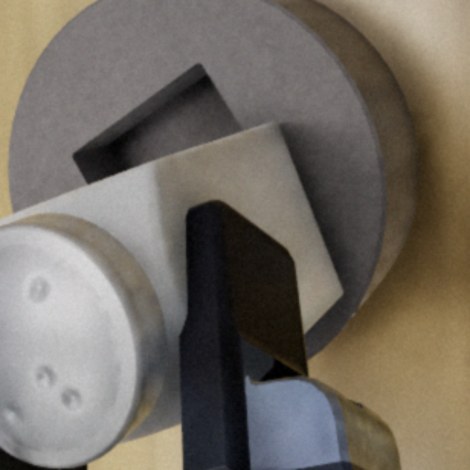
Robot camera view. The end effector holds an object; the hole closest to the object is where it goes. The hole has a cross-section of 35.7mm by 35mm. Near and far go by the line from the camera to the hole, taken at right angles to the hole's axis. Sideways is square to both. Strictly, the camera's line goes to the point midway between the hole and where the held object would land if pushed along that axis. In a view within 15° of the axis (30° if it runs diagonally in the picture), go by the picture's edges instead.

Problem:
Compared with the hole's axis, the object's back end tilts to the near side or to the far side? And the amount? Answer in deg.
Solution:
Far side, 1°

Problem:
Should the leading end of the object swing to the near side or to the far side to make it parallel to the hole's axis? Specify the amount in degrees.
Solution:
Far side, 1°

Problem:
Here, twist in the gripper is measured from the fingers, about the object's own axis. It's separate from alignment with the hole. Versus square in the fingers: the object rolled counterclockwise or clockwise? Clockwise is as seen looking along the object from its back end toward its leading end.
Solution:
Clockwise

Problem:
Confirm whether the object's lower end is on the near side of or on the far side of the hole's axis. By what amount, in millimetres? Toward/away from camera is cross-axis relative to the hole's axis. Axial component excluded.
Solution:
Near side, 6.4 mm

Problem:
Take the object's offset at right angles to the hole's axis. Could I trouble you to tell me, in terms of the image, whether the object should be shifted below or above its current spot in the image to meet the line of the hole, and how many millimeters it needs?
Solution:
Above, 12.8 mm

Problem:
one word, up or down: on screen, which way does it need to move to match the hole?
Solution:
up

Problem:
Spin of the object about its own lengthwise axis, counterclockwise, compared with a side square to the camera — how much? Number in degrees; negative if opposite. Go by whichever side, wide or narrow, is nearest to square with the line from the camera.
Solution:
-10

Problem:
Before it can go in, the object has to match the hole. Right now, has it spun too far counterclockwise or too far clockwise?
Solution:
clockwise

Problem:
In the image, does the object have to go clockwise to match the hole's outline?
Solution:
No.

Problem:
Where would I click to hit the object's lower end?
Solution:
[231, 232]

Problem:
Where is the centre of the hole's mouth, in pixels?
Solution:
[177, 184]

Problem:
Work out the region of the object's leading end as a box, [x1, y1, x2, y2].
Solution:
[129, 119, 346, 337]

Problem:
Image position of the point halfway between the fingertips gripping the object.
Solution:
[133, 263]

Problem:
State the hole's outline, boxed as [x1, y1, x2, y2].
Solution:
[70, 61, 297, 303]

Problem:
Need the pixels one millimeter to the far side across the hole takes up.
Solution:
4.5

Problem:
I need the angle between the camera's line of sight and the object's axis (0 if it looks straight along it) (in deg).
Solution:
27°

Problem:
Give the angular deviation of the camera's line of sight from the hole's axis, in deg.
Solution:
27°

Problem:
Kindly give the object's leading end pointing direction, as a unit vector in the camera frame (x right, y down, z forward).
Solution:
[0.45, -0.05, 0.89]

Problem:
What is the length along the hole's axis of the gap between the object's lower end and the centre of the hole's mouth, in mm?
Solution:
0.4 mm

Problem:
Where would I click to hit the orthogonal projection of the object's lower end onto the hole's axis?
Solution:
[176, 184]

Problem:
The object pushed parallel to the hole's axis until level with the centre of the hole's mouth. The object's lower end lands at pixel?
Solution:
[232, 231]

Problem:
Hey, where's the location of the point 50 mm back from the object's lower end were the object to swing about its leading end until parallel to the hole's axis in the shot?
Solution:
[102, 308]
